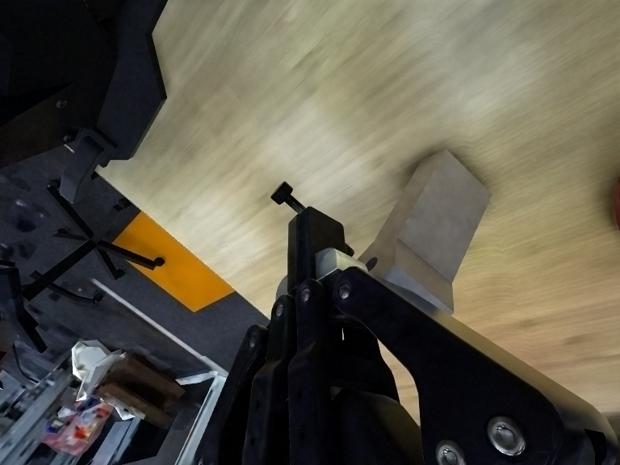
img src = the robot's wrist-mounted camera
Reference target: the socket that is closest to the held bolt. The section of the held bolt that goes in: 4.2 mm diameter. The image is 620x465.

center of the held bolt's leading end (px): [352, 254]
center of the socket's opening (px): [370, 264]
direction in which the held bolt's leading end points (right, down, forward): [0.73, 0.63, 0.26]
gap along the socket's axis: 13 mm
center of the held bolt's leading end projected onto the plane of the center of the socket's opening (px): [371, 270]
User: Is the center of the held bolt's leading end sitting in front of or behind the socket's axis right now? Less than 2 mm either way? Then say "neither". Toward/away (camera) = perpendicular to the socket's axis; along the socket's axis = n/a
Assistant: in front
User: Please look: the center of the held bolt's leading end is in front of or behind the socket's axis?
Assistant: in front
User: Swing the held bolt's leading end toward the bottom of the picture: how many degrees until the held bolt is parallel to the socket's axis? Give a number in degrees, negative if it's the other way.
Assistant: -3
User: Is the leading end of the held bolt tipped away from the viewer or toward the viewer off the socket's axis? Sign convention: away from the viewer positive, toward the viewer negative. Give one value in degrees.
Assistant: 2
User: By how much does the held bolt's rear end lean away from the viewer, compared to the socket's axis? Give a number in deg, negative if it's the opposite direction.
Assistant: -2
